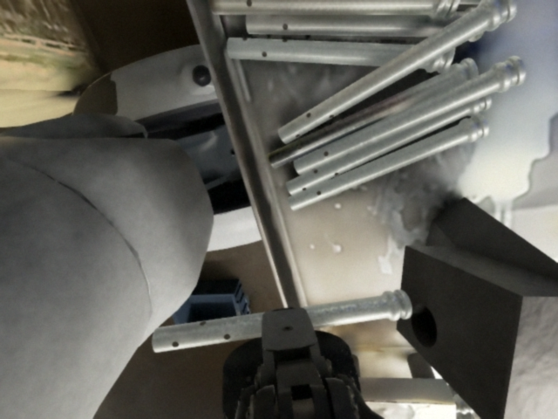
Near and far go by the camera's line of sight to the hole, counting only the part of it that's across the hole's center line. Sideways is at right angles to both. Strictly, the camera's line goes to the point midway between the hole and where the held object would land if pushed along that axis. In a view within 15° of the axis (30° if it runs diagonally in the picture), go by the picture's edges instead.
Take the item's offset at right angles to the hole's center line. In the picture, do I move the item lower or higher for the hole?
Move it lower in the picture.

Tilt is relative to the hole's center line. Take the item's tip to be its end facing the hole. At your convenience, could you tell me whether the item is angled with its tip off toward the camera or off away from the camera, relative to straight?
Toward

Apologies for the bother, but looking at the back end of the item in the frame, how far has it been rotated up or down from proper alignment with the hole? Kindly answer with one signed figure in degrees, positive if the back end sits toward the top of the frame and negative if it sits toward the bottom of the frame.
-8°

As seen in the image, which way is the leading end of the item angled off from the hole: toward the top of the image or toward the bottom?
top

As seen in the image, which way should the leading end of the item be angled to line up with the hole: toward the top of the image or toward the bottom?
bottom

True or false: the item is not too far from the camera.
False

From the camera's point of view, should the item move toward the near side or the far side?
Toward the near side.

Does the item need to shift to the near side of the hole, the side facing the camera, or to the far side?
near
